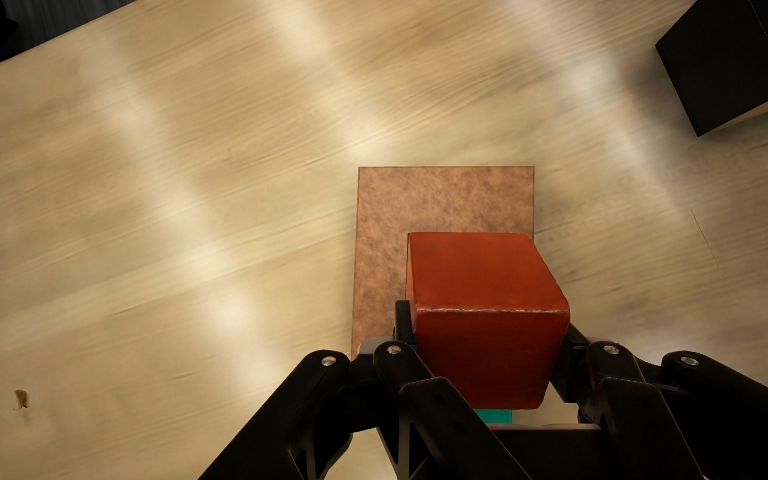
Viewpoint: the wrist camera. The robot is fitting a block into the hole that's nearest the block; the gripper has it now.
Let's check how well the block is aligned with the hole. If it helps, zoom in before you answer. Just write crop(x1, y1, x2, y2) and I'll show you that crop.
crop(370, 160, 610, 400)
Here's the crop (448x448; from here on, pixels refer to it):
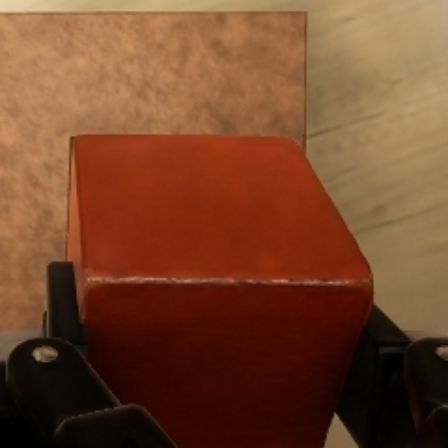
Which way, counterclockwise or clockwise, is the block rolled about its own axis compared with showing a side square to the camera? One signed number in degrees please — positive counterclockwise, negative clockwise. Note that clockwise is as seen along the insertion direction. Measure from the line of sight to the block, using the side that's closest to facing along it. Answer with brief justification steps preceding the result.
Across its leading end, its midline runs from (67, 219) to (274, 222)
Square to the camera, that would run from (71, 244) to (275, 196)
So it's rolled about 18° clockwise
=> -18
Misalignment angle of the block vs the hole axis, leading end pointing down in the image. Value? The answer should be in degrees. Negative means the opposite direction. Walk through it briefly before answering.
Leading end at (171, 221)
50 mm back along its center line: (213, 383)
If it were straight, that would be at (184, 228)
The difference has a component of 161.8 px down in the image
At about 5.57 px/mm, that's 161.8 / 5.57 = 29.0 mm
Its rear end leans asin(29.0 / 50) = 35° that way, so its leading end points up in the image
=> -35
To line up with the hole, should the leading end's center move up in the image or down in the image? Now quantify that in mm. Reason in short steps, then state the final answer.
Leading end at (171, 221), hole at (152, 222)
Gap along the axis ≈ 41.6 mm
Pushed straight in, it lands at (164, 217)
Its miss has a component of 4.4 px up in the image
Scale that way ≈ 3.33 px/mm
Offset = 4.4 / 3.33 = 1.3 mm
=> 1.3 mm down
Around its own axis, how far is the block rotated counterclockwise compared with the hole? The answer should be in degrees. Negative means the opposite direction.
-1
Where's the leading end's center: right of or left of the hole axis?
Right
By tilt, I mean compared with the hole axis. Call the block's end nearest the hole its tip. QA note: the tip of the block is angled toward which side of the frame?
Left
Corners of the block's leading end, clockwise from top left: (71, 131), (294, 134), (257, 298), (64, 296)
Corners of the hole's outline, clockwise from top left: (69, 136), (241, 139), (239, 312), (64, 302)
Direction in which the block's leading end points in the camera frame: [0.01, -0.52, 0.85]
